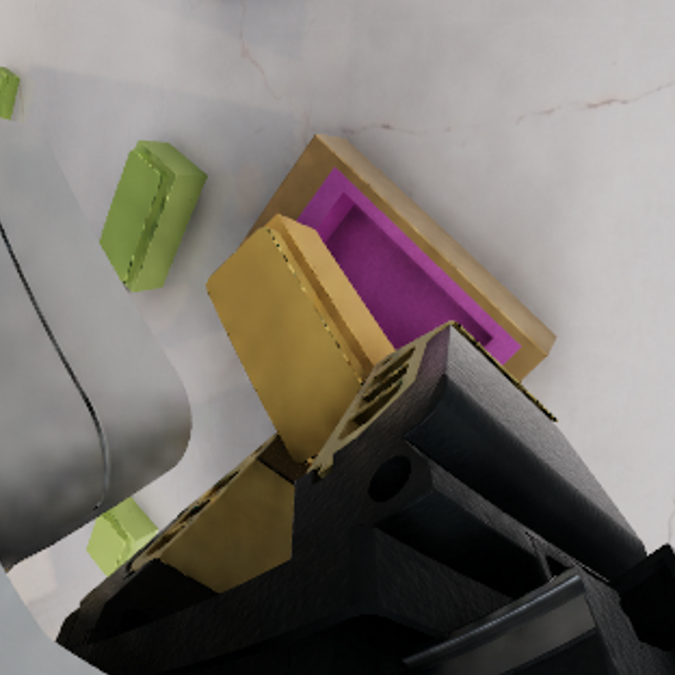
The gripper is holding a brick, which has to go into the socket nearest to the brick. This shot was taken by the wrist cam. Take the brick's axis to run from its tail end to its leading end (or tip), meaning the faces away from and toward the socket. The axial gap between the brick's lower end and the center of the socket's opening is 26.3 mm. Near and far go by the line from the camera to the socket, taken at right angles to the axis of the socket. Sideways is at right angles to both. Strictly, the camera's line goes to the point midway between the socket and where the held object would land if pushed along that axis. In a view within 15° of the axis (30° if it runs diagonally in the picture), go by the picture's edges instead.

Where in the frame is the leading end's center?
[328, 346]
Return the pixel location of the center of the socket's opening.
[382, 300]
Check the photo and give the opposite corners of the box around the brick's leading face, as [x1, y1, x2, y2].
[246, 229, 434, 470]
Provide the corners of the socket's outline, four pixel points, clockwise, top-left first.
[343, 191], [493, 338], [420, 408], [288, 266]
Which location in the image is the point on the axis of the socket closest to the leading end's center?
[341, 318]
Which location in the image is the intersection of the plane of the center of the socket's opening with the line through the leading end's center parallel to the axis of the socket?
[371, 325]
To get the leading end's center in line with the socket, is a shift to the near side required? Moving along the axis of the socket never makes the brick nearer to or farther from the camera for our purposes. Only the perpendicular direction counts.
Yes
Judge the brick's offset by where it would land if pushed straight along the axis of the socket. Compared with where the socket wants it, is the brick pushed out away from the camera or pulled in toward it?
Pushed out
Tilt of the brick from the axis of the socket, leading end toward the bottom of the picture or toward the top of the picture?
Down
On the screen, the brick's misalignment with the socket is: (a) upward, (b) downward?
(b) downward
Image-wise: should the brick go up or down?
Up
